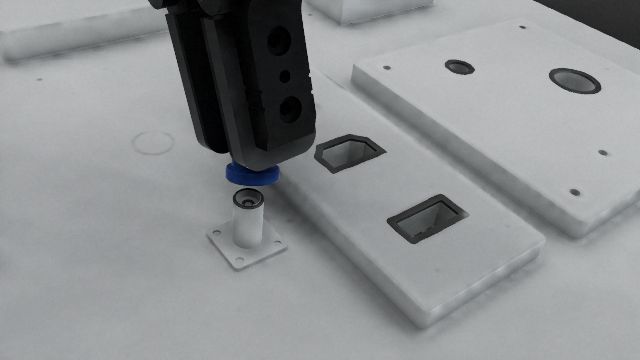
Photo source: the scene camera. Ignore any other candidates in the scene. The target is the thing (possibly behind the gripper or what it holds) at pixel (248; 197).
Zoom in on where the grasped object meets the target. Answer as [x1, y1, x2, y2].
[220, 130, 320, 230]
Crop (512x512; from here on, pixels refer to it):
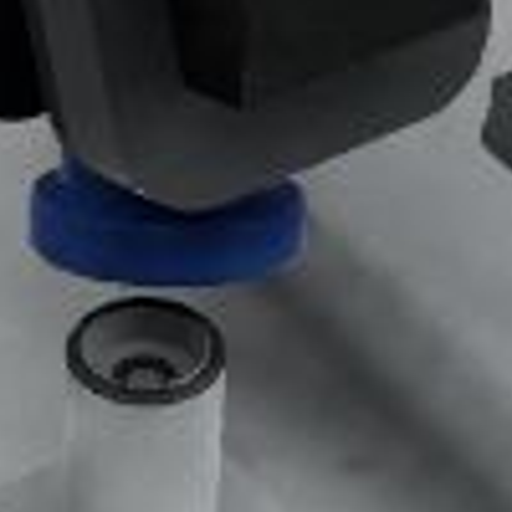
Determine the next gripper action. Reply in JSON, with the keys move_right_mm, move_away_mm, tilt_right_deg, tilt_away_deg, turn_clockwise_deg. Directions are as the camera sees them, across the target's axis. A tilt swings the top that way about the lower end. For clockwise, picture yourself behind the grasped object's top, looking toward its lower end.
{"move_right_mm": -0.9, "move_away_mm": -3.0, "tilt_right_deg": 1, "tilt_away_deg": -23, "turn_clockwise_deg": 0}
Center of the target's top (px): [145, 344]
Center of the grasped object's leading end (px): [167, 249]
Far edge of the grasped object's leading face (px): [169, 211]
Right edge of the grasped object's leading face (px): [306, 252]
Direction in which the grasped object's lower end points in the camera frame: [-0.05, 0.96, 0.28]
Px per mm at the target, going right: 19.2
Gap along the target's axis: 4 mm
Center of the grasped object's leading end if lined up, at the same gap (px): [148, 285]
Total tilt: 22.7 deg
